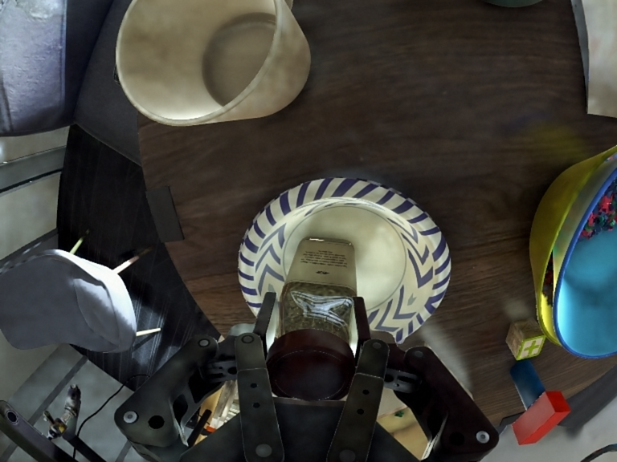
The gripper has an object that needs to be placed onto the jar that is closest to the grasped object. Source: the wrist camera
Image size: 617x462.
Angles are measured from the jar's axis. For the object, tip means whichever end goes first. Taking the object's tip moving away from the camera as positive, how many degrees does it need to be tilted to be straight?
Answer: -3.9°
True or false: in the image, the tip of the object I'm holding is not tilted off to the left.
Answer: False
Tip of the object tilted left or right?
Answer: Left
